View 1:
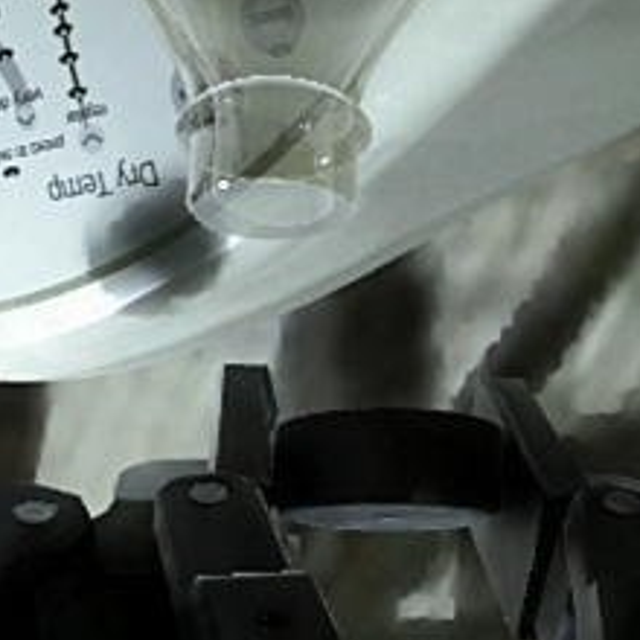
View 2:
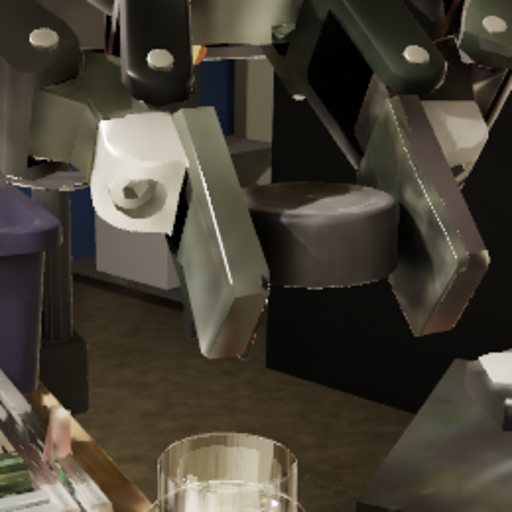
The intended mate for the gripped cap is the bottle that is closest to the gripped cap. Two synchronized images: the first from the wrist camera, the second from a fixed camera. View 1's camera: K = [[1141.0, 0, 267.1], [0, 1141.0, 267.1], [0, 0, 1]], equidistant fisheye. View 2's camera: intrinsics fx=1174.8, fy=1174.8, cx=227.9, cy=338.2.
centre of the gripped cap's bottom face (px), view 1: (388, 431)
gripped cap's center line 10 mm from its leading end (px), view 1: (387, 506)
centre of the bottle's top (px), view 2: (227, 458)
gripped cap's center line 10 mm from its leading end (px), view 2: (310, 206)
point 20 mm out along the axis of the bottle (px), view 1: (270, 345)
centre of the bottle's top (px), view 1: (272, 211)
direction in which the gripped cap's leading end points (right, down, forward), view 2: [0.00, 0.95, 0.32]
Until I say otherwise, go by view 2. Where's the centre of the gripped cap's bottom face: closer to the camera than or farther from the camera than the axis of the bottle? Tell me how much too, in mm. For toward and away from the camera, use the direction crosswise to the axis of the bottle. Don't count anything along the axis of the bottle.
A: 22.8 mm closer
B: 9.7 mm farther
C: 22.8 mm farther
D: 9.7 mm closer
B
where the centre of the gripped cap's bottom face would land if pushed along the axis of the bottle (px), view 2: (302, 438)
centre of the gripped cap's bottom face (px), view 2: (309, 263)
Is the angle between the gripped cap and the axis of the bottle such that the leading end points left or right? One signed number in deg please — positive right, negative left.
1
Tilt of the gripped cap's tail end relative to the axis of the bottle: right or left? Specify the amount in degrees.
left, 1°
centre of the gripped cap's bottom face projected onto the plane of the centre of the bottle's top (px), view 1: (384, 204)
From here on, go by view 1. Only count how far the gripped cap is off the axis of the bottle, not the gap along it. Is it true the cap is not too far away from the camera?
Yes
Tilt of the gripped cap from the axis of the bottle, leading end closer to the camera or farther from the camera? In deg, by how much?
0°
